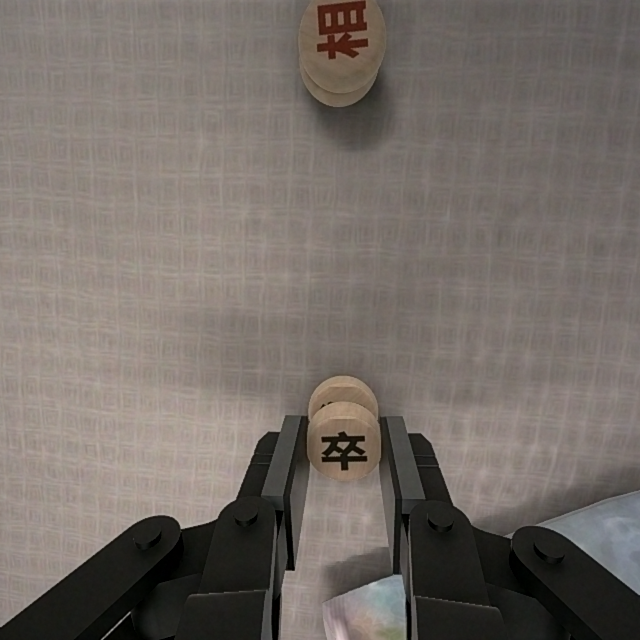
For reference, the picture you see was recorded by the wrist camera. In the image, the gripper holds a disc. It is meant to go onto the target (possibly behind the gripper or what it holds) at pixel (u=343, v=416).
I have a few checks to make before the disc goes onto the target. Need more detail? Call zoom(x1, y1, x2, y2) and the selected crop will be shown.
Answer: zoom(260, 360, 390, 490)
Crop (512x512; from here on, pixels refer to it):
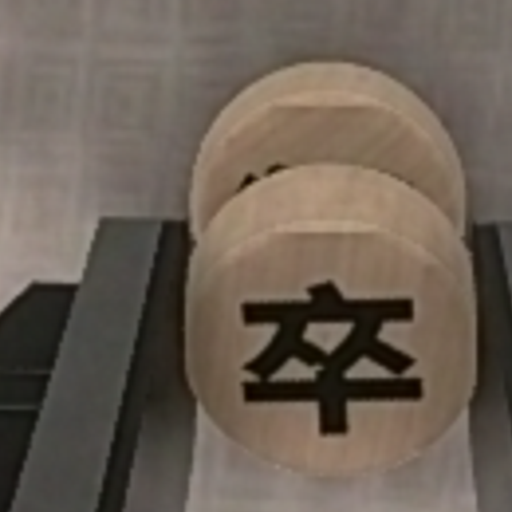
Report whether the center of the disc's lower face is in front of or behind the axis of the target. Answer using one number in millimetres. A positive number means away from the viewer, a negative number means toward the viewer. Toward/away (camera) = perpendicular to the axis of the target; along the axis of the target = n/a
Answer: 3
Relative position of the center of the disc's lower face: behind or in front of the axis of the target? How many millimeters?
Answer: 3 mm behind
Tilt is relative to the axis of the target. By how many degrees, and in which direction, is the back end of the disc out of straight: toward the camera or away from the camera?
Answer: 8°, away from the camera
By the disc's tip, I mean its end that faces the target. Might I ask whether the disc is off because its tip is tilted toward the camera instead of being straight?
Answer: Yes
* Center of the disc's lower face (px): [331, 280]
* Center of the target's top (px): [327, 224]
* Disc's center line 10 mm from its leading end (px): [330, 353]
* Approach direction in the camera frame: [0.07, -0.15, 0.99]
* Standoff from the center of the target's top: 4 mm
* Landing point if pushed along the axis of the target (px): [331, 258]
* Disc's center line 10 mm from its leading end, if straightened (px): [330, 336]
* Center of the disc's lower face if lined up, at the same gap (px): [326, 244]
